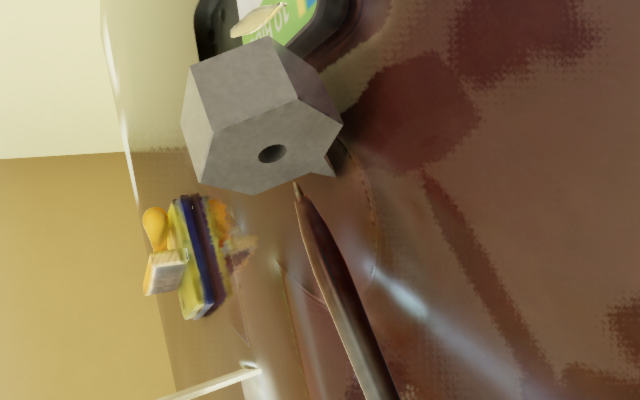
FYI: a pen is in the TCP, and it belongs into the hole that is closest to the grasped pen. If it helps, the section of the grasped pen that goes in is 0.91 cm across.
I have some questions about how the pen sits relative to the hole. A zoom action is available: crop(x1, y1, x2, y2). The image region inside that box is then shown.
crop(210, 110, 360, 260)
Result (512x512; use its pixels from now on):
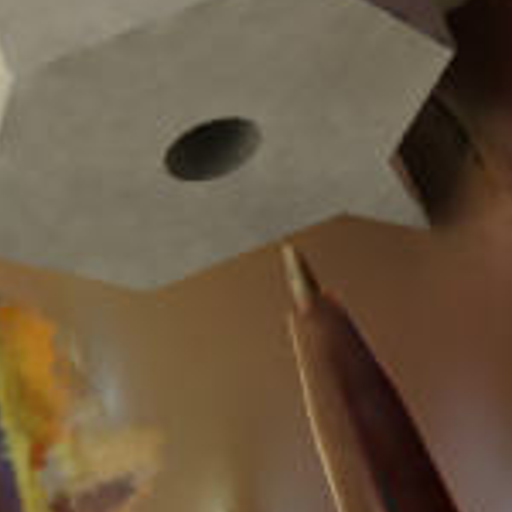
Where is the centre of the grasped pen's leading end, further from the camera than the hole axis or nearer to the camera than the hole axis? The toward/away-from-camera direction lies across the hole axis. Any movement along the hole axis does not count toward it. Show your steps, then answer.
Leading end at (285, 237), hole at (213, 150)
Gap along the axis ≈ 8.0 mm
Pushed straight in, it lands at (259, 175)
Its miss has a component of 40.4 px further from the camera
Scale that way ≈ 5.16 px/mm
Offset = 40.4 / 5.16 = 7.8 mm
=> further
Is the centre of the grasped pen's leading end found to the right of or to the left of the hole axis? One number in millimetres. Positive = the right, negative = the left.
3.3
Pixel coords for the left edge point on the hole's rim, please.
(164, 170)
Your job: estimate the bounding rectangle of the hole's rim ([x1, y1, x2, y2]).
[163, 117, 262, 181]
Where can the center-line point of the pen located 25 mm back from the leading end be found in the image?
(374, 454)
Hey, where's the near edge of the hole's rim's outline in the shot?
(201, 123)
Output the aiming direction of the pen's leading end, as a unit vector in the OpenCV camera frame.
[-0.36, -0.84, 0.40]
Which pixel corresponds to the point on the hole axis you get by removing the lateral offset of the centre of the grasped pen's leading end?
(240, 215)
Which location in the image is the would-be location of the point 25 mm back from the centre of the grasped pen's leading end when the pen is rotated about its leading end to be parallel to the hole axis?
(377, 453)
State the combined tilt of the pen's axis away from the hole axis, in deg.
1 deg
